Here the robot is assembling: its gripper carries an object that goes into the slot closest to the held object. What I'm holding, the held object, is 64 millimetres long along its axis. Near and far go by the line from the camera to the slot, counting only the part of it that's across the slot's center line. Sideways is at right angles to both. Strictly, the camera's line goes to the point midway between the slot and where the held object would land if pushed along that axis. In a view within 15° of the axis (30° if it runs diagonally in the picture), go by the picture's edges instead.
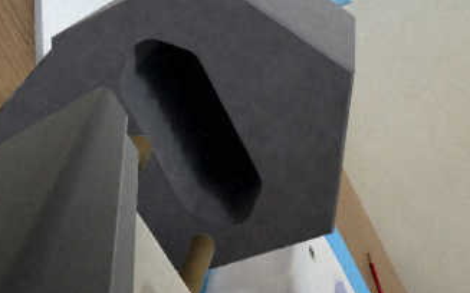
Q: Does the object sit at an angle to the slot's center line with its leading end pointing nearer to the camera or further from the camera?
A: Nearer

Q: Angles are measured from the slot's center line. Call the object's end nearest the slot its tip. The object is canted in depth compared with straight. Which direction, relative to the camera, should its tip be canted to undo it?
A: Away from the camera

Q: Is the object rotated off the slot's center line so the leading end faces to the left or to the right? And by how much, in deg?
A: 3° left

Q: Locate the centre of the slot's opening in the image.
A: (190, 135)

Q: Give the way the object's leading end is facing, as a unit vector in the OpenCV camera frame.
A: [0.25, -0.42, 0.87]

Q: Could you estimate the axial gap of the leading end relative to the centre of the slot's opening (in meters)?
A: 0.0185

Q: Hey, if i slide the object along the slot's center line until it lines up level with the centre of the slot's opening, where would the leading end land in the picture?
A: (201, 141)

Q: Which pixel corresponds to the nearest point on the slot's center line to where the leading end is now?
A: (161, 184)
